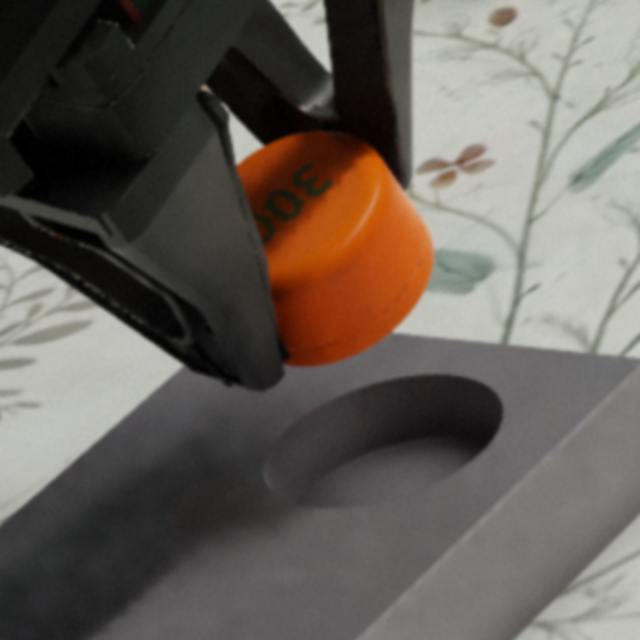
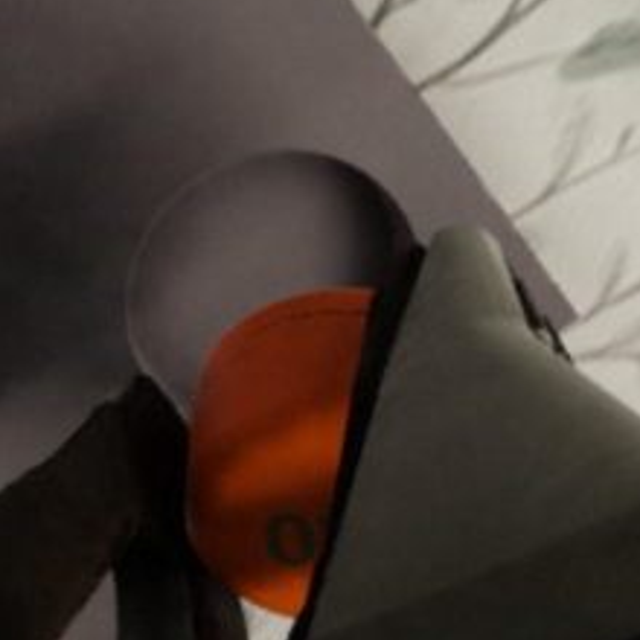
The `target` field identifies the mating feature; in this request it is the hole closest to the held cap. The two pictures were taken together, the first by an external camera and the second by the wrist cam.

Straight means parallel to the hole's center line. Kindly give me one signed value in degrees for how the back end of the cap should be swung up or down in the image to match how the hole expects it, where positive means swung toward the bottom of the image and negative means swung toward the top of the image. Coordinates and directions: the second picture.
-16°

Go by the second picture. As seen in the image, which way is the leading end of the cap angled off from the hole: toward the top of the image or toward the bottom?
top

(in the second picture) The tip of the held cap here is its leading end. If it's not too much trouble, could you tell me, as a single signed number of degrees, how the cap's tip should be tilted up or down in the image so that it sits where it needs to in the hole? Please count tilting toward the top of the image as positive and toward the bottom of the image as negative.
-16°

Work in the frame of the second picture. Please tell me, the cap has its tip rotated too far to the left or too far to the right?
Too far to the right.

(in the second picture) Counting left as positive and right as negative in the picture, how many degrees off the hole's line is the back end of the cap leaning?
14°

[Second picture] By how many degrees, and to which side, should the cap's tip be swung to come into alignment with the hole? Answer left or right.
14 degrees, left

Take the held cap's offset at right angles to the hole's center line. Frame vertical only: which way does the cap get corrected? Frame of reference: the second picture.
Toward the top
